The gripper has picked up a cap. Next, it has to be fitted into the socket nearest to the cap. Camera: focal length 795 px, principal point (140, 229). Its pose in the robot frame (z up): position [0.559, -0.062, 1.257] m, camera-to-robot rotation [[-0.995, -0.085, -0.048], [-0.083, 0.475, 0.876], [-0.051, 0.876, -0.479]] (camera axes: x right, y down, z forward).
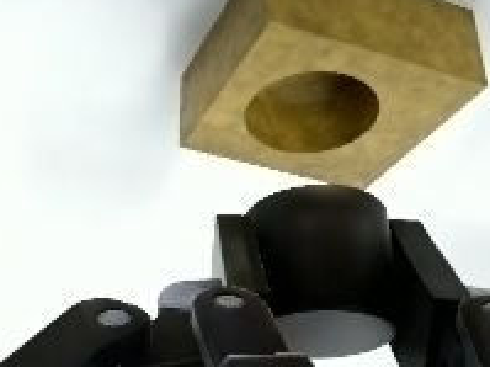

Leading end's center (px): (313, 219)
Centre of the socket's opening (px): (310, 115)
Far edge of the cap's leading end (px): (315, 250)
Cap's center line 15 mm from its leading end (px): (317, 284)
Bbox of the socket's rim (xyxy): [244, 71, 379, 153]
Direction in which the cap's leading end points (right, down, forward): [0.05, -0.89, 0.46]
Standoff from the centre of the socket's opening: 30.9 mm
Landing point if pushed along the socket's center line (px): (306, 103)
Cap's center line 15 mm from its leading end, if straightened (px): (317, 283)
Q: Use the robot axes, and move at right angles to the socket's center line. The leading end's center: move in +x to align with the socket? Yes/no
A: No
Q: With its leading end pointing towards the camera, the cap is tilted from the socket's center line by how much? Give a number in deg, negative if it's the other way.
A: +1
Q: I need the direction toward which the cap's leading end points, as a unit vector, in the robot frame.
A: [0.01, -0.02, -1.00]
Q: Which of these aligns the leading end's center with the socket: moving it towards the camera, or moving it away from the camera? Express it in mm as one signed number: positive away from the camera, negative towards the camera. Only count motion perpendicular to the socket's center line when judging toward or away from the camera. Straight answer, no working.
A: +4.8
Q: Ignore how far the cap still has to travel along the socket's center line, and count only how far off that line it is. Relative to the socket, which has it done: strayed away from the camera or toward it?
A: toward
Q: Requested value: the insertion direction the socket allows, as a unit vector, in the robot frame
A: [0.00, 0.00, -1.00]
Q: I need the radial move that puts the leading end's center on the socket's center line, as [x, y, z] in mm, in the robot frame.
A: [-2.1, 4.3, 0.0]
